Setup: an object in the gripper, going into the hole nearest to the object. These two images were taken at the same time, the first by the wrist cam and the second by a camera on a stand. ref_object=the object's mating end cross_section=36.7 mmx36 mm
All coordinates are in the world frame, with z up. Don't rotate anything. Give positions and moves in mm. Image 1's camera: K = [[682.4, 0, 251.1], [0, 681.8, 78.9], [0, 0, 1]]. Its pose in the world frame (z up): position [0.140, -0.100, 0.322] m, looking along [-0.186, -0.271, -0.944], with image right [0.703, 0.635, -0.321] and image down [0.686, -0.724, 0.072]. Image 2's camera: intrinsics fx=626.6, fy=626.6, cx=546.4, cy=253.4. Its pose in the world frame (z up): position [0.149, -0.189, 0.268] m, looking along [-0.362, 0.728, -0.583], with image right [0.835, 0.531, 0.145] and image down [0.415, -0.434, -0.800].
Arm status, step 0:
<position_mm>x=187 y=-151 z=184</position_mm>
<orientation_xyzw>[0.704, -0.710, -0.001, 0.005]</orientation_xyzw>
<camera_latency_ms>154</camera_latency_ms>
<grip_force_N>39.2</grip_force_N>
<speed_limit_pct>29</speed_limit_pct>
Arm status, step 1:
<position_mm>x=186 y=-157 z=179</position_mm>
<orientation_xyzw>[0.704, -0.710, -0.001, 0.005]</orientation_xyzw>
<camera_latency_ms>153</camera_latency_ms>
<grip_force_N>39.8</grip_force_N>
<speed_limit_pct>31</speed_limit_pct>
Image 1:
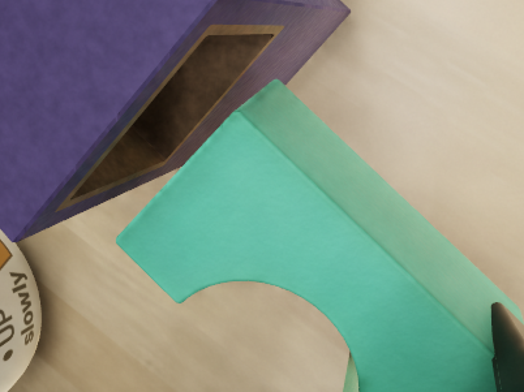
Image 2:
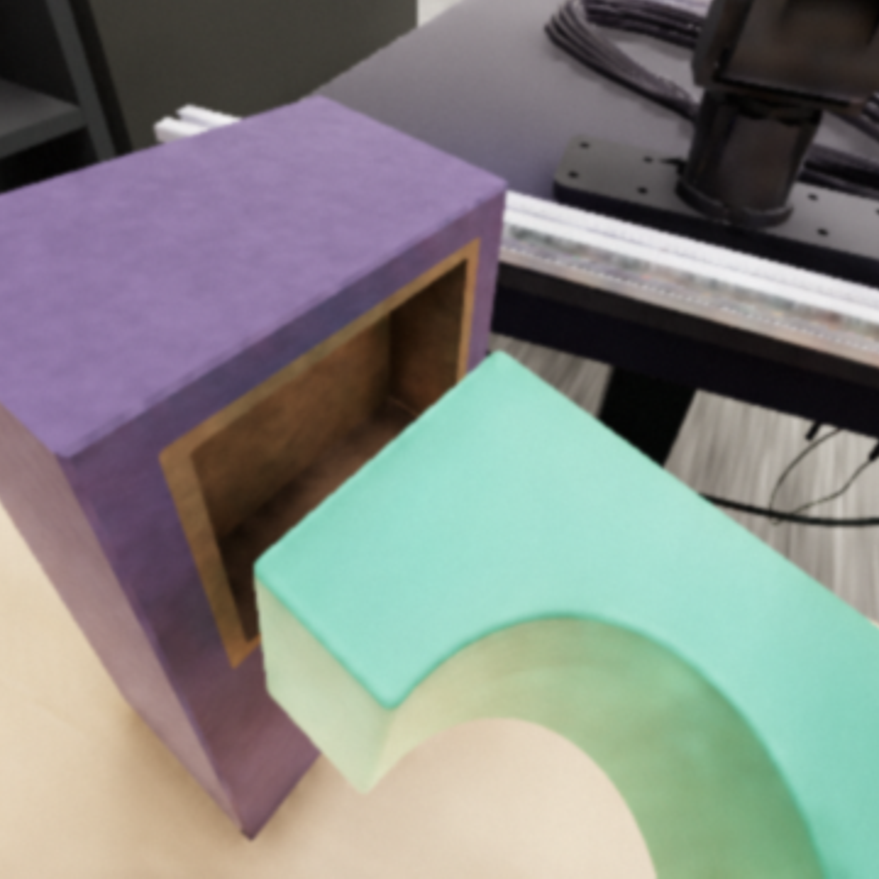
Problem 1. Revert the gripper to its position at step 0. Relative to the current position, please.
x=1 y=6 z=5
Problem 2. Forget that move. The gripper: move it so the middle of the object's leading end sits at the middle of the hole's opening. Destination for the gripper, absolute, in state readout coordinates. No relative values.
x=177 y=-152 z=181
